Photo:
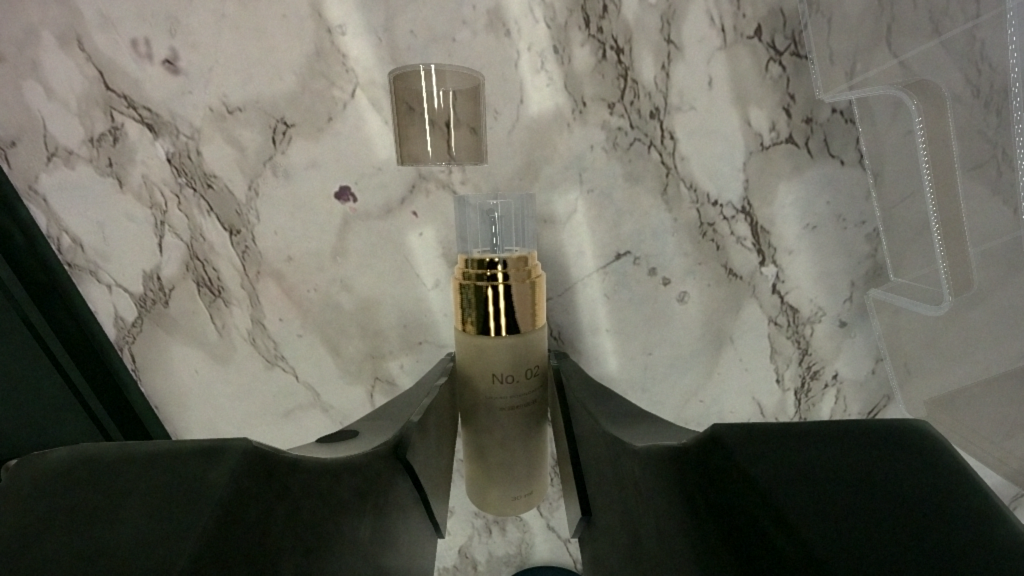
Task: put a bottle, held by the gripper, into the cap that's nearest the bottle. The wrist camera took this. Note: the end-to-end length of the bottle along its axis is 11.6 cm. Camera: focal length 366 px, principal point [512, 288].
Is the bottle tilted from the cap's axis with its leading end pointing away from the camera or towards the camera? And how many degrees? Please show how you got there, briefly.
If it were straight, the bottle would be seen about 93° from end-on
It's seen about 88° from end-on
Its tail end leans 93 - 88 = 5° towards the camera, so its leading end points away from the camera
Answer: away, 5°
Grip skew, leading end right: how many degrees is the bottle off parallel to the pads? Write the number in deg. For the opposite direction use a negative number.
0
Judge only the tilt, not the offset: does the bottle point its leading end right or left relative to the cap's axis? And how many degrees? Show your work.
Leading end at [494, 193]
50 mm back along its center line: [500, 333]
If it were straight, that would be at [498, 329]
The difference has a component of 1.0 px right
At about 2.66 px/mm, that's 1.0 / 2.66 = 0.4 mm
Its tail end leans asin(0.4 / 50) = 0° that way
Answer: 0°
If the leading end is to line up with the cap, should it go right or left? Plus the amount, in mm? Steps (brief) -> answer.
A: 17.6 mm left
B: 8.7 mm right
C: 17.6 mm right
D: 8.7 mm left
Leading end at [494, 193], cap at [443, 166]
Gap along the axis ≈ 9.5 mm
Pushed straight in, it lands at [493, 164]
Its miss has a component of 50.5 px right
Scale that way ≈ 2.87 px/mm
Offset = 50.5 / 2.87 = 17.6 mm
Answer: A
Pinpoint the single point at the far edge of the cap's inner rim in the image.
[445, 166]
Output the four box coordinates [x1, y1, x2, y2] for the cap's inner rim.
[400, 164, 485, 167]
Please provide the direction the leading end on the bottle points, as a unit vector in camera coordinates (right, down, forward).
[-0.03, -0.97, -0.22]
